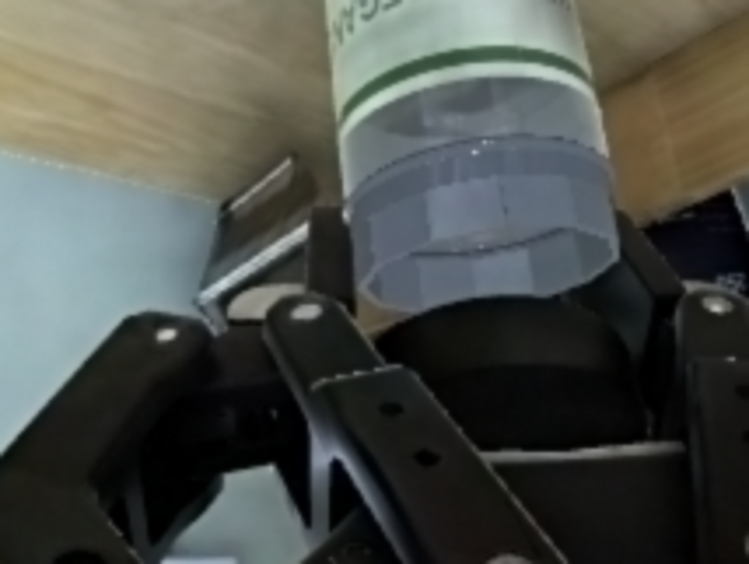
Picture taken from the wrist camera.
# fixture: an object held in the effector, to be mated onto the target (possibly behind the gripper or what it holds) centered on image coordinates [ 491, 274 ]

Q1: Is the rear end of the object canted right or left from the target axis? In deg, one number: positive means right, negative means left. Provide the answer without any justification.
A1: 2

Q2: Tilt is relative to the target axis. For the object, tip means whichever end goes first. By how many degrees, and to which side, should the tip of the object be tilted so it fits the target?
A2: 2° to the right

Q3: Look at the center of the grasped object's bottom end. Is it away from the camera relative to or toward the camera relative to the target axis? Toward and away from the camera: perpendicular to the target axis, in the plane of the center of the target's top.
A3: away

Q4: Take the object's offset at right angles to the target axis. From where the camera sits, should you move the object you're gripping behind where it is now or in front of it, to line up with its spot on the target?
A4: In front

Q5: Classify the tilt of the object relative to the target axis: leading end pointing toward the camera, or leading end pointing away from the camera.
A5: away

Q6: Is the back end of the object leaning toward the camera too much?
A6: Yes

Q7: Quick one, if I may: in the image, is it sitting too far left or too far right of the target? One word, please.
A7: left

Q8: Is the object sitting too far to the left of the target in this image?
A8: Yes
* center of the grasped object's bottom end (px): [487, 398]
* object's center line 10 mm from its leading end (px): [495, 446]
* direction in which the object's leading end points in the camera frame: [-0.02, -0.62, 0.78]
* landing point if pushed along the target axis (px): [472, 292]
